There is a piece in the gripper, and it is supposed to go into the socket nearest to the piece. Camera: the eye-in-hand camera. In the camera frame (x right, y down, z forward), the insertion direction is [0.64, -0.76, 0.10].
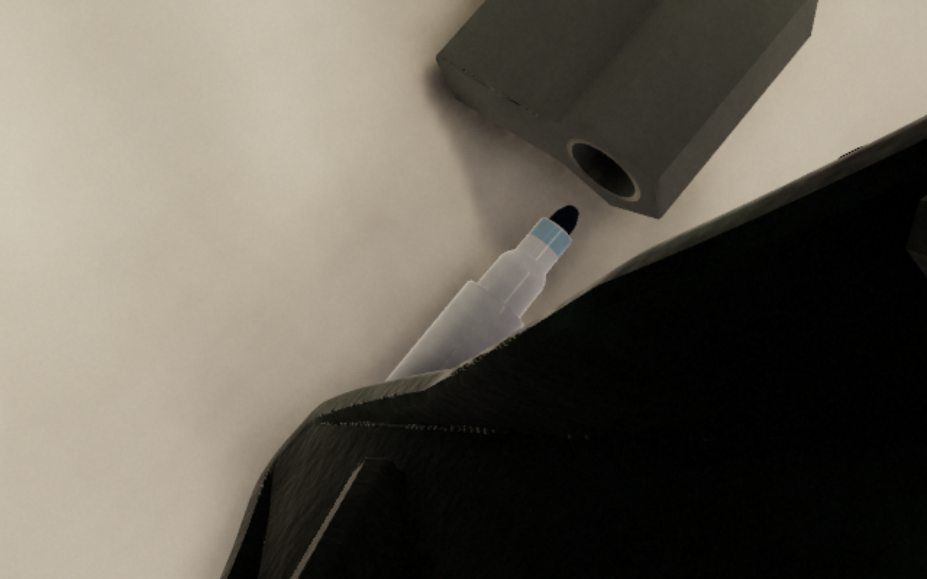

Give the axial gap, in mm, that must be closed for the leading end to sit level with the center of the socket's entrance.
7.2 mm
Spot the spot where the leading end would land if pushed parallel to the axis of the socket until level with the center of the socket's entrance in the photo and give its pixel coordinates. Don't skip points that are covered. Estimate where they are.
(609, 167)
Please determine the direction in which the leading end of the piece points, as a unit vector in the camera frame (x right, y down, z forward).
[0.64, -0.76, 0.10]
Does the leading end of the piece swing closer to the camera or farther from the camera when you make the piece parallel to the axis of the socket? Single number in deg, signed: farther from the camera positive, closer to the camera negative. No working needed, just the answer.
0
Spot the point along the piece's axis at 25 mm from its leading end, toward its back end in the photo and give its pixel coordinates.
(452, 356)
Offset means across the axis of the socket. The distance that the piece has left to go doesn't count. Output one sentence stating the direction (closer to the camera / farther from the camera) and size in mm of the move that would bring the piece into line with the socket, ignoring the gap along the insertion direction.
Move it 2.5 mm farther from the camera.
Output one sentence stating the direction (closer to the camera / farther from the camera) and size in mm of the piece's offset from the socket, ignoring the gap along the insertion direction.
The piece is 2.5 mm closer to the camera.
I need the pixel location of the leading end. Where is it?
(574, 208)
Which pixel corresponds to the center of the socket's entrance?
(602, 170)
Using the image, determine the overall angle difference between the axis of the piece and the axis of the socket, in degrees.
0 degrees
